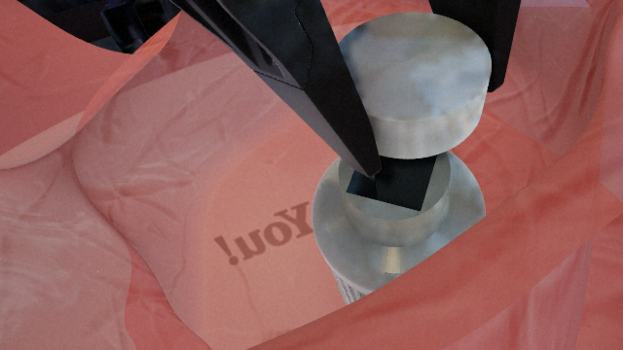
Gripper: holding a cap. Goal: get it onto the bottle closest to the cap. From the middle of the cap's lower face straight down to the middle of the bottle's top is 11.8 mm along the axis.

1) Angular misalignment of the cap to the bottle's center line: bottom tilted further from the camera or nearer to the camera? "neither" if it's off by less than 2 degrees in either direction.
Nearer

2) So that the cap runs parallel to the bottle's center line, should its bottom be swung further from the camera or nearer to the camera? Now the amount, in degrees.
Further, 5 degrees

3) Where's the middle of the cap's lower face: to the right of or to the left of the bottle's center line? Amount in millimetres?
Right, 4.1 mm

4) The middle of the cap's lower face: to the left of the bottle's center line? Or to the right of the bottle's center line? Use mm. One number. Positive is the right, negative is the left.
4.1

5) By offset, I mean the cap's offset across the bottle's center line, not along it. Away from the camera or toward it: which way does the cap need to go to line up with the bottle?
toward

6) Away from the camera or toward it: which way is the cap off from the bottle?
away

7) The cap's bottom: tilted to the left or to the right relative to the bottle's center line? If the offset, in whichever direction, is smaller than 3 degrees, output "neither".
neither

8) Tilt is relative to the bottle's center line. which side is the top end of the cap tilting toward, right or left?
right
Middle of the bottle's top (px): (393, 169)
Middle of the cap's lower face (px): (406, 101)
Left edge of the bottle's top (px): (338, 170)
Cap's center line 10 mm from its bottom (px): (407, 73)
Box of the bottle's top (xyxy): [338, 124, 450, 219]
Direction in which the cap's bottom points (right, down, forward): [0.13, 0.57, 0.81]
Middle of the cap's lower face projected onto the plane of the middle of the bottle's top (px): (406, 125)
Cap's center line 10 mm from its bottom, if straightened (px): (406, 76)
